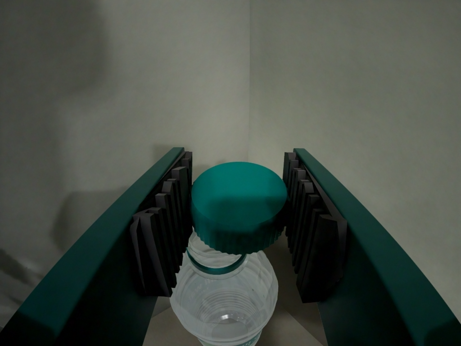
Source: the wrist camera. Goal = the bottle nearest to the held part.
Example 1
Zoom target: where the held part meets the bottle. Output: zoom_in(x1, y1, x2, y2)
zoom_in(140, 146, 340, 346)
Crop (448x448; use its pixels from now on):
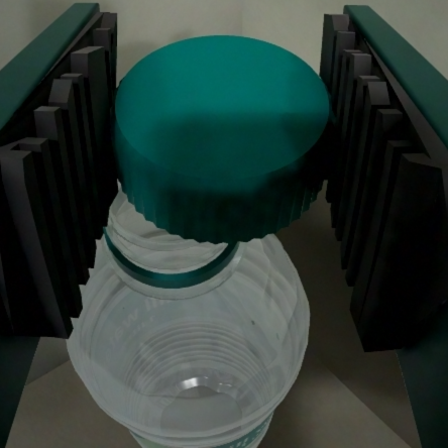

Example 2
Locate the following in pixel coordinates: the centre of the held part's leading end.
(221, 155)

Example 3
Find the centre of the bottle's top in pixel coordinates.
(168, 186)

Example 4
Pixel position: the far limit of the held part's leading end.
(212, 87)

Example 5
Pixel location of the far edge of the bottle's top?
(166, 133)

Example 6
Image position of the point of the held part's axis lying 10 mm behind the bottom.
(222, 107)

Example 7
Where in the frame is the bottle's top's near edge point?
(170, 249)

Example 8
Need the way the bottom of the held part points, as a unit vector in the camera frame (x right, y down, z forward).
[0.02, 0.79, 0.61]

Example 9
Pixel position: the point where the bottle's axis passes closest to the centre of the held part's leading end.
(158, 109)

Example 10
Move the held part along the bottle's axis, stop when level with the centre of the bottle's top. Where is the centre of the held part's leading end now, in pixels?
(221, 229)

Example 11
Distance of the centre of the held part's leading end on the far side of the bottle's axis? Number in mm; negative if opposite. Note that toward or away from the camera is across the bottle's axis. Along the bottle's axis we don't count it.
-11

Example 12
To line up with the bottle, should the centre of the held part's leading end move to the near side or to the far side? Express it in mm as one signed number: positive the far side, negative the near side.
+11

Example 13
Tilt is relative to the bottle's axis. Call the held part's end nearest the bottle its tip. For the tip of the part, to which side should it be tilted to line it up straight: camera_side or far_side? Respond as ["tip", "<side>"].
["tip", "far_side"]

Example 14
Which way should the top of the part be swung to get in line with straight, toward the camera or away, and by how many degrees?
Toward the camera, 3°

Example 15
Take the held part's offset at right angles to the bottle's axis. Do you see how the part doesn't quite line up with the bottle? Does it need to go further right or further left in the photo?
It needs to go further left.

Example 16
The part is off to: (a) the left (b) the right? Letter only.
b
